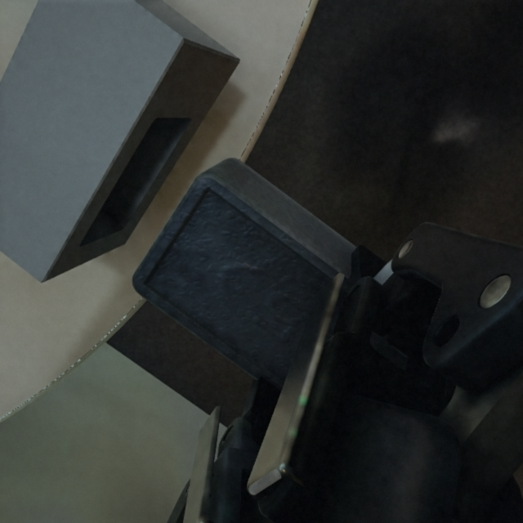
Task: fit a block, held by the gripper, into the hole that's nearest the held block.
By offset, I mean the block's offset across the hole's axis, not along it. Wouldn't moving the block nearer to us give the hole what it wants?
No
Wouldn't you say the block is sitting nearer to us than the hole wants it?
Yes
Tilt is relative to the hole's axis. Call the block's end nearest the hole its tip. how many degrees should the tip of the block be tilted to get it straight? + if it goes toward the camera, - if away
-4°
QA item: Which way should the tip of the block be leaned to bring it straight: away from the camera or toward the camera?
The tip should be leaned 4° away from the camera.
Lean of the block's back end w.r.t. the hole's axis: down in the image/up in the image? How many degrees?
up, 1 degree
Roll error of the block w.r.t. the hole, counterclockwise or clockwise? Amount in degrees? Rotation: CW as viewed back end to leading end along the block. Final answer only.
counterclockwise, 3 degrees
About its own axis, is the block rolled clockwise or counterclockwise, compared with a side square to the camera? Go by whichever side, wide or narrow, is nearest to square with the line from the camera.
counterclockwise
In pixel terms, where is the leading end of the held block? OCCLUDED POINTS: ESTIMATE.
[178, 216]
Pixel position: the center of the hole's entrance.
[137, 180]
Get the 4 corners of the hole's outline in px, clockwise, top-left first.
[154, 117], [193, 117], [124, 228], [77, 248]
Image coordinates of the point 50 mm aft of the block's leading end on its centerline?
[295, 303]
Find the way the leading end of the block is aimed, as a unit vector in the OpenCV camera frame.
[-0.80, -0.60, -0.03]
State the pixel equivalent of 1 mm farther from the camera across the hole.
0.9
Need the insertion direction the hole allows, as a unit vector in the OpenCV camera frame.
[-0.79, -0.61, 0.03]
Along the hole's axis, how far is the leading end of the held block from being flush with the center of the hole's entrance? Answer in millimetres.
20.8 mm
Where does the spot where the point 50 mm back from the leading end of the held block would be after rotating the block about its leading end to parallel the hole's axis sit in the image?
[294, 306]
